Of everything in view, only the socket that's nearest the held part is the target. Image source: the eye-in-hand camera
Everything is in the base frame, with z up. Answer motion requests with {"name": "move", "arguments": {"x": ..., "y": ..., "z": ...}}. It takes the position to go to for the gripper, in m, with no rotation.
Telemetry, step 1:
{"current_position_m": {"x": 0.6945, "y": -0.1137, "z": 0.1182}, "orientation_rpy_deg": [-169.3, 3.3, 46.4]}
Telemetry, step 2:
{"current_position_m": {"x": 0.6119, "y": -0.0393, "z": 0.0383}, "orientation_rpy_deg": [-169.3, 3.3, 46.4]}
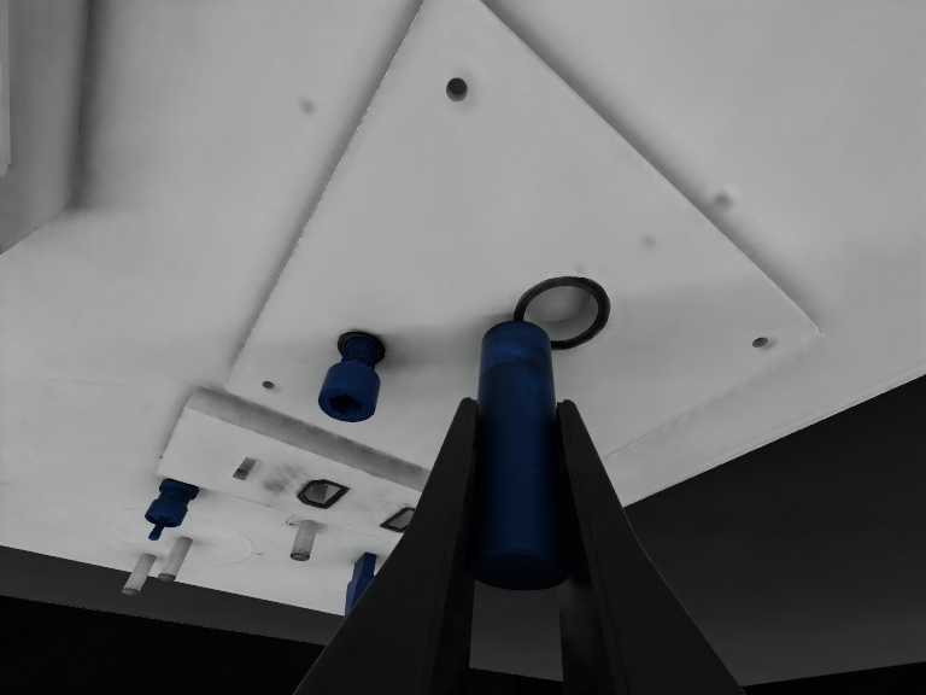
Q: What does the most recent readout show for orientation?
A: [-169.3, 3.3, 46.4]
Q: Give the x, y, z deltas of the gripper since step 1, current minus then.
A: {"x": -0.0826, "y": 0.0744, "z": -0.0799}
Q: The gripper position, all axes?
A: {"x": 0.6119, "y": -0.0393, "z": 0.0383}
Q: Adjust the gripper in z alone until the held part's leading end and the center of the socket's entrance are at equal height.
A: {"name": "move", "arguments": {"x": 0.6119, "y": -0.0393, "z": 0.0338}}
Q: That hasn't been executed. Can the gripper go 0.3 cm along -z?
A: {"name": "move", "arguments": {"x": 0.6119, "y": -0.0393, "z": 0.0353}}
